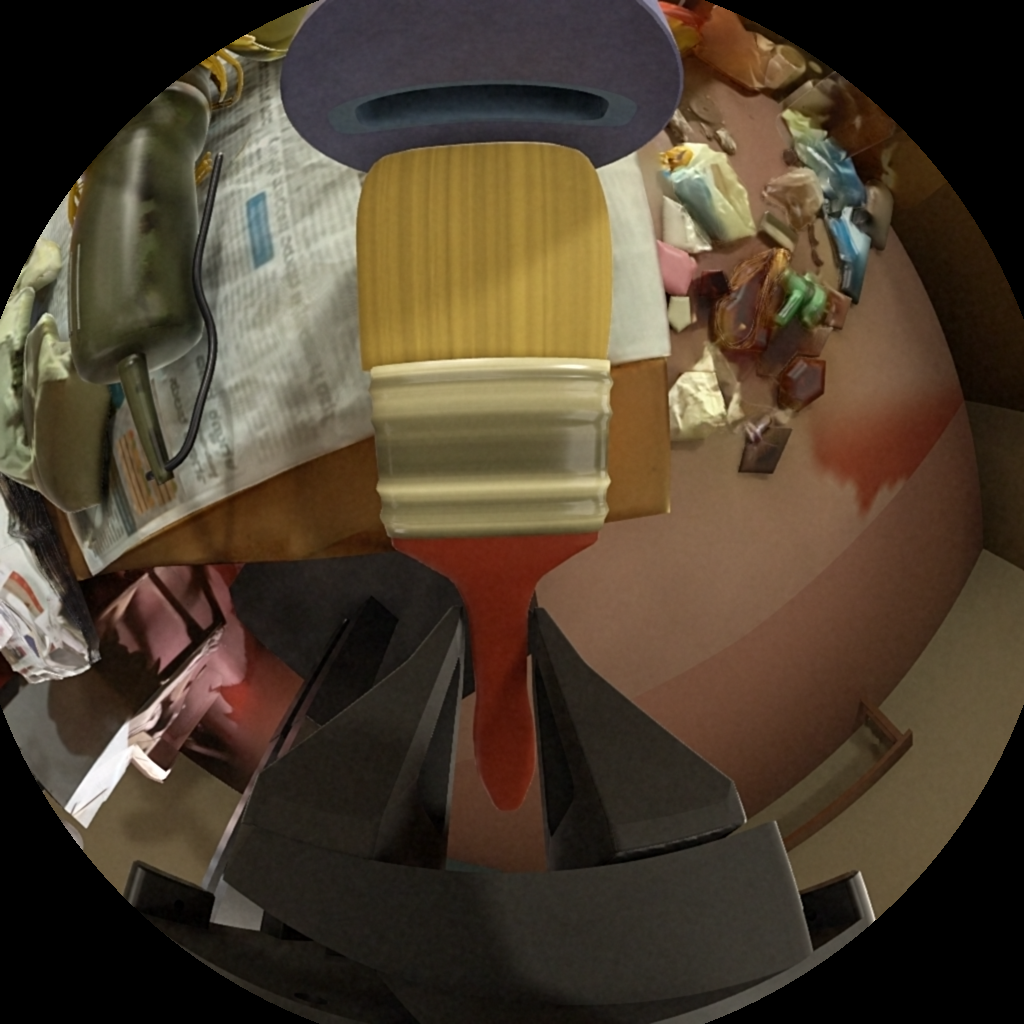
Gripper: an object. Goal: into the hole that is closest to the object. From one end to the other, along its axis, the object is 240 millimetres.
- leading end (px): (481, 144)
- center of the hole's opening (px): (480, 102)
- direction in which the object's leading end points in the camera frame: [-0.02, -0.95, -0.32]
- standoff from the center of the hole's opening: 8.3 mm
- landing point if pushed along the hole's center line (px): (481, 122)
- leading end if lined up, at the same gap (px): (480, 123)
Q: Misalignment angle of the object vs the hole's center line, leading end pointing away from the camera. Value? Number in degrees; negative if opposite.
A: -1
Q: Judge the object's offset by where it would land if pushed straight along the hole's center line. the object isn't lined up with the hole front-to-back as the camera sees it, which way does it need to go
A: forward, toward the camera
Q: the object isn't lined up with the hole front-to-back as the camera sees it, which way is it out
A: back, away from the camera
